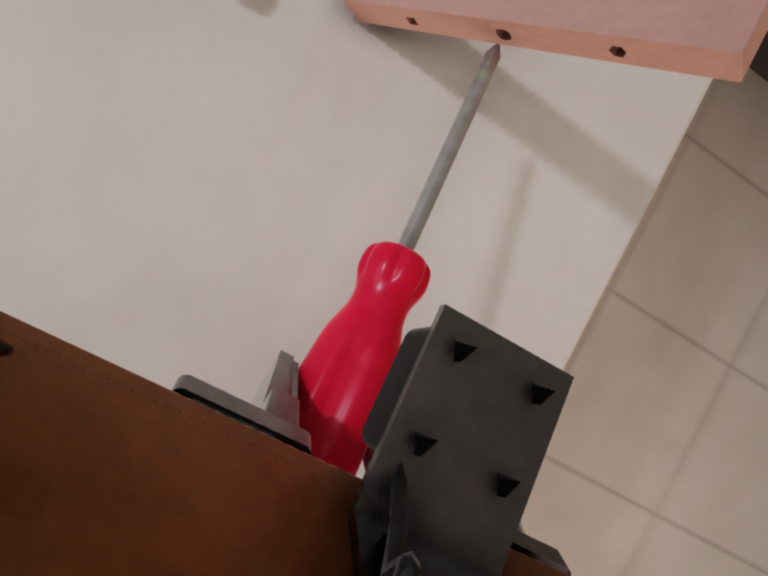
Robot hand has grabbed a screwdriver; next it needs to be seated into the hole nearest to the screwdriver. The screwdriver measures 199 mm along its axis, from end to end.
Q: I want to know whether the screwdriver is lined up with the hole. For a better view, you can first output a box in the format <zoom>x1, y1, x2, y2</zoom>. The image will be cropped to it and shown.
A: <zoom>410, 10, 540, 140</zoom>
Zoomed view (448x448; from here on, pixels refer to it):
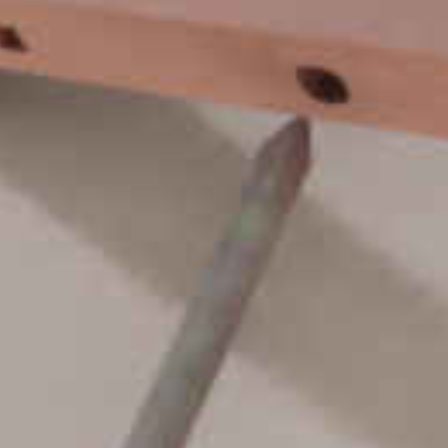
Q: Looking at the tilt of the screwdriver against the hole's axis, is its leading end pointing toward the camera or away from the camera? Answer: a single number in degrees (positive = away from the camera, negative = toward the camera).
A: 14.6
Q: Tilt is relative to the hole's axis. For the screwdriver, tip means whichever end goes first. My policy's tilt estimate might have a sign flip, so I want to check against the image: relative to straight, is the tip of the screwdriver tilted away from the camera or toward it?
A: The tip is tilted away from the camera.
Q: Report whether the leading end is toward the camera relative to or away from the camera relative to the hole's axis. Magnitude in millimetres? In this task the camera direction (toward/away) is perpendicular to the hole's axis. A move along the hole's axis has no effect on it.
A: Away, 2.0 mm
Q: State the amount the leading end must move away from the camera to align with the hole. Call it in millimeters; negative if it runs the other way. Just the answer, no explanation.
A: -2.0
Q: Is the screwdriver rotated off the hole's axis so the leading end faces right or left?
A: Left
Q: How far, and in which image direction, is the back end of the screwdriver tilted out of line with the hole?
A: 2.7° to the right
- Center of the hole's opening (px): (322, 85)
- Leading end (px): (303, 119)
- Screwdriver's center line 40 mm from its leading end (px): (170, 409)
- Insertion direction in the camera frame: [0.47, -0.88, 0.05]
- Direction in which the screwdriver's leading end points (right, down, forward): [0.40, -0.87, 0.30]
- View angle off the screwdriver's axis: 48.5 deg
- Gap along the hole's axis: 3.3 mm
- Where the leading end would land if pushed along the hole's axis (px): (317, 93)
